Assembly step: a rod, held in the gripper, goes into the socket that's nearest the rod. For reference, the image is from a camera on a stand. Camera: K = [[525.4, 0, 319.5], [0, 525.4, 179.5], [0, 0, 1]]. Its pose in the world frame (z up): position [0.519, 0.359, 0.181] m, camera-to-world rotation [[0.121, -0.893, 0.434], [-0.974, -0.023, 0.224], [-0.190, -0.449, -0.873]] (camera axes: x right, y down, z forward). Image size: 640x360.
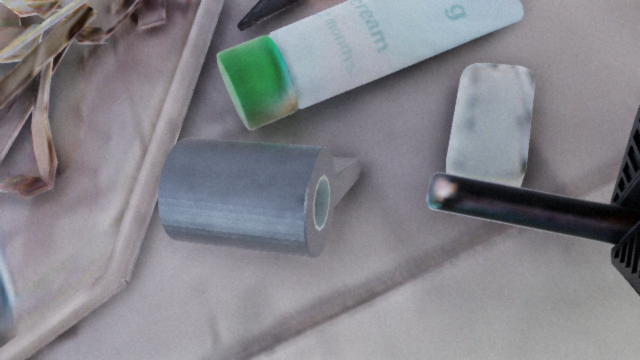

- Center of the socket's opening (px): [322, 202]
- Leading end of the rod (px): [429, 189]
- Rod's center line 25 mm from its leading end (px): [526, 208]
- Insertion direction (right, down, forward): [-0.96, -0.08, 0.25]
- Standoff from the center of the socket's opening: 30 mm
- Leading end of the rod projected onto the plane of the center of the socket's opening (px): [318, 179]
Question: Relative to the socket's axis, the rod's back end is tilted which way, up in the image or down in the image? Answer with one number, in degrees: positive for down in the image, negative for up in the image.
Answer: 6
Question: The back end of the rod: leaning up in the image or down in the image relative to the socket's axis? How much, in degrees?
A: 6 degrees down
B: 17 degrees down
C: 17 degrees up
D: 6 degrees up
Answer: A
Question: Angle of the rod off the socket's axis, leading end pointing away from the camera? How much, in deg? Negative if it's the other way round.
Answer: -10
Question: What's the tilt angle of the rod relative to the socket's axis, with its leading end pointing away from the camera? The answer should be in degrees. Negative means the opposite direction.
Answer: -10
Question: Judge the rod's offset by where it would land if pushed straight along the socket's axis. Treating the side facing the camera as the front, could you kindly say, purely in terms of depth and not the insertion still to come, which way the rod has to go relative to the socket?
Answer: Toward the back
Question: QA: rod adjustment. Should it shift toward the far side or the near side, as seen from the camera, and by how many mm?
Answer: Far side, 7 mm
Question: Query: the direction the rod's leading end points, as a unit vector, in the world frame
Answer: [0.09, 0.98, 0.19]
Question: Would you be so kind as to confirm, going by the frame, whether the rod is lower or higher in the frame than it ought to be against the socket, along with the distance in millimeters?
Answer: Higher, 6 mm
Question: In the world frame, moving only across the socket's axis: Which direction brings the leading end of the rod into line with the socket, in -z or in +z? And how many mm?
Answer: 9 mm -z
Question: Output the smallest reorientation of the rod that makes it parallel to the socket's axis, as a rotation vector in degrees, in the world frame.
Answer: [-11, 1, 1]
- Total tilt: 11 degrees
